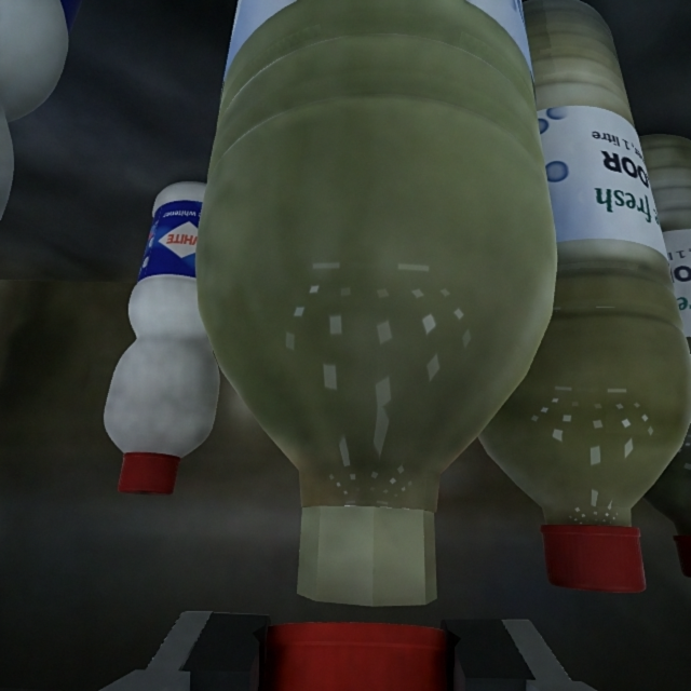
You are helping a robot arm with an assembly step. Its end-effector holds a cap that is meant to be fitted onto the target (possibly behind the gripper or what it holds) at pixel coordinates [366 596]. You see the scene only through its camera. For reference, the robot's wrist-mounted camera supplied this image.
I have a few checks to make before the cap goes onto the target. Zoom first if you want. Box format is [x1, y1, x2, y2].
[170, 381, 480, 691]
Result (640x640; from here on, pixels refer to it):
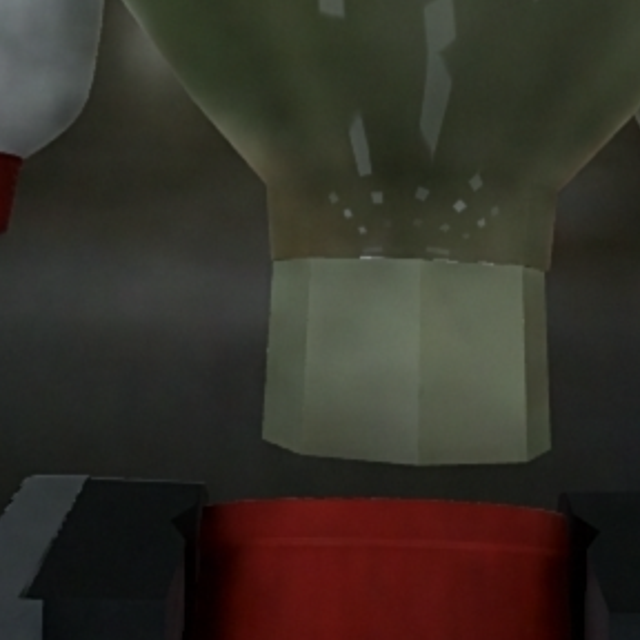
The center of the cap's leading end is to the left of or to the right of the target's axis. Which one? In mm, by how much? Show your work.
Leading end at (382, 514), target at (404, 444)
Gap along the axis ≈ 5.0 mm
Pushed straight on, it lands at (384, 446)
Its miss has a component of 20.5 px left
Scale that way ≈ 11.44 px/mm
Offset = 20.5 / 11.44 = 1.8 mm
=> 1.8 mm left
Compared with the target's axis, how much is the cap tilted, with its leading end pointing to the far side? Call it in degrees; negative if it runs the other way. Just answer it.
13
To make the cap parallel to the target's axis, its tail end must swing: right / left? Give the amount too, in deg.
1° left
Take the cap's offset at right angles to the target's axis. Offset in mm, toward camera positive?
2.5 mm
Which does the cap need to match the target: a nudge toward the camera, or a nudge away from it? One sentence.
It needs a nudge away from the camera.
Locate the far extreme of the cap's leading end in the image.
(384, 527)
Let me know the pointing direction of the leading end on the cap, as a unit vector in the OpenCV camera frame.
[0.02, -0.82, 0.58]
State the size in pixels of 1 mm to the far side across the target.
1.4
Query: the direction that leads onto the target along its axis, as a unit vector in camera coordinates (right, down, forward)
[0.04, -0.93, 0.37]
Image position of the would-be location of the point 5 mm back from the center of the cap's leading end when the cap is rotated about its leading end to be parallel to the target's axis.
(380, 584)
